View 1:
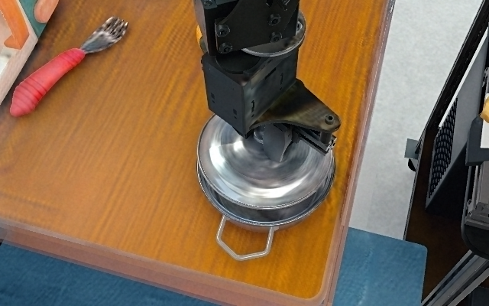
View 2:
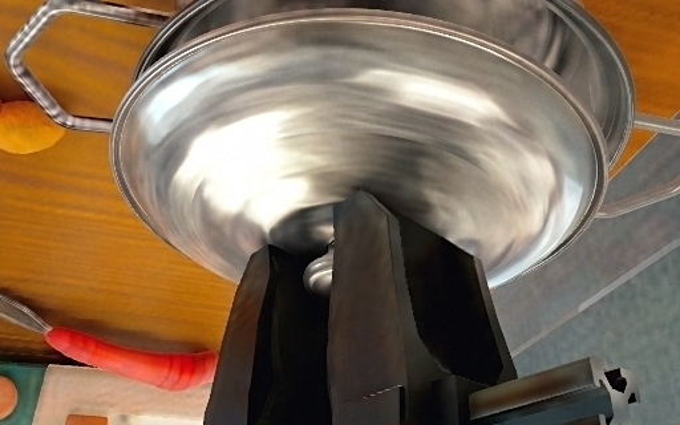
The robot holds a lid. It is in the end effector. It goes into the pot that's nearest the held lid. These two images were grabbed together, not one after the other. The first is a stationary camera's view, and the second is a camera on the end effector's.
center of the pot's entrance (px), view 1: [265, 161]
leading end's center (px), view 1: [265, 150]
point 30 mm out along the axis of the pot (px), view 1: [265, 139]
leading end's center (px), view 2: [357, 183]
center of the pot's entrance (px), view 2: [377, 148]
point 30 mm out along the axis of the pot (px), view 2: [377, 280]
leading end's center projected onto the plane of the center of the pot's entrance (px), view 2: [357, 148]
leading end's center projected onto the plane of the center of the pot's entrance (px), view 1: [265, 156]
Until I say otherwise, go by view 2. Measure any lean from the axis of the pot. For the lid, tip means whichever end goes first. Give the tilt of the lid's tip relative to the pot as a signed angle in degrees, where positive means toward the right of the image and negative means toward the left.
+2.2°
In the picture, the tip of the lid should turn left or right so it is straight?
left
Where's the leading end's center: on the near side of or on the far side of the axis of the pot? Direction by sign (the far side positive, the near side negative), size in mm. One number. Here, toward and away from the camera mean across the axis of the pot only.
-0.2
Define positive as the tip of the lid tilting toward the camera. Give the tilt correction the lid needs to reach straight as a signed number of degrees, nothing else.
1.7
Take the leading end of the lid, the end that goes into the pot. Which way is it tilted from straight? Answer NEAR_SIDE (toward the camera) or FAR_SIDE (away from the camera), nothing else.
FAR_SIDE
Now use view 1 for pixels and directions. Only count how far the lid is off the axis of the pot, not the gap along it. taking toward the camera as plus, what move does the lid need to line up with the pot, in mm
+4.1 mm
